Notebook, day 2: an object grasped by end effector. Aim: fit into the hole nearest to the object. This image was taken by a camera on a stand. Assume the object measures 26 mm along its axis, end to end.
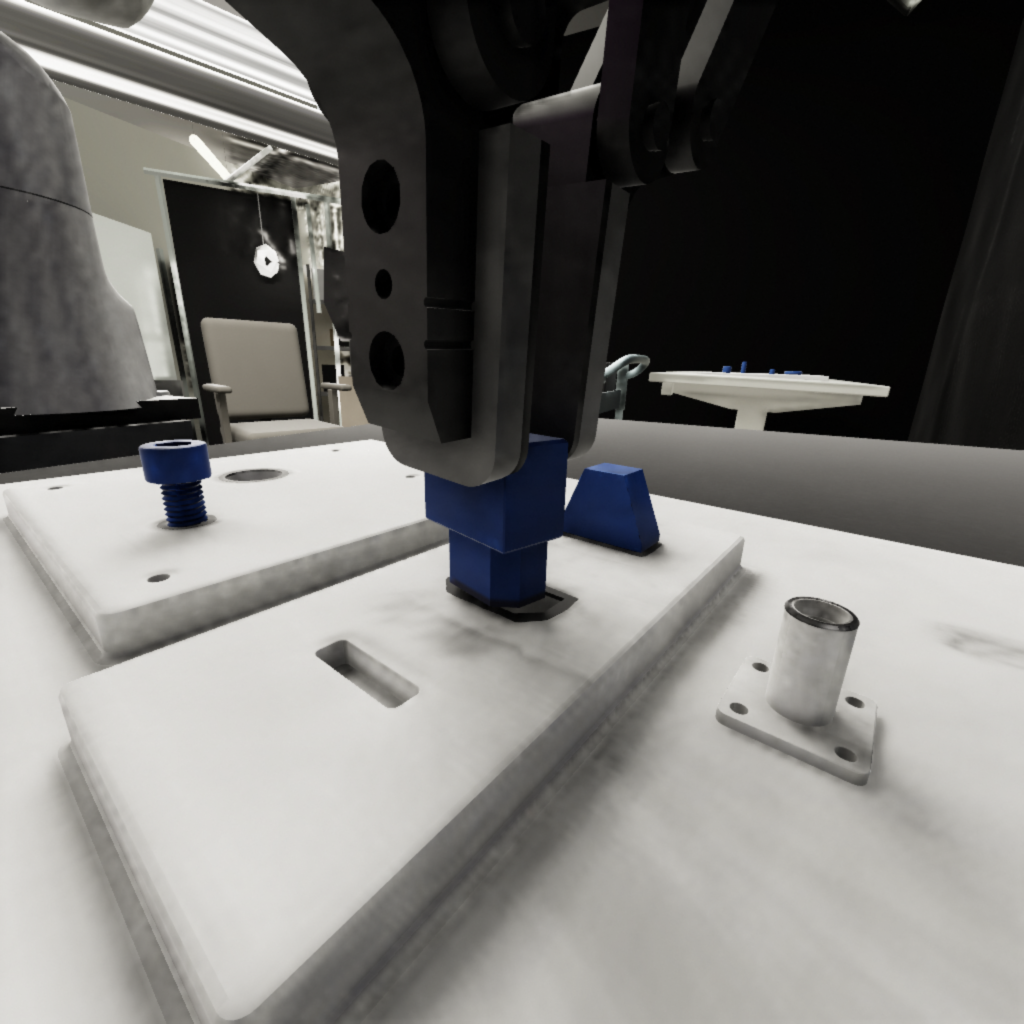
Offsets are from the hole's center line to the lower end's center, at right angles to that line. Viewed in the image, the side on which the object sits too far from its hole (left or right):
Left

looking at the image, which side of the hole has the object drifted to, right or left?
left

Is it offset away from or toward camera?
Toward
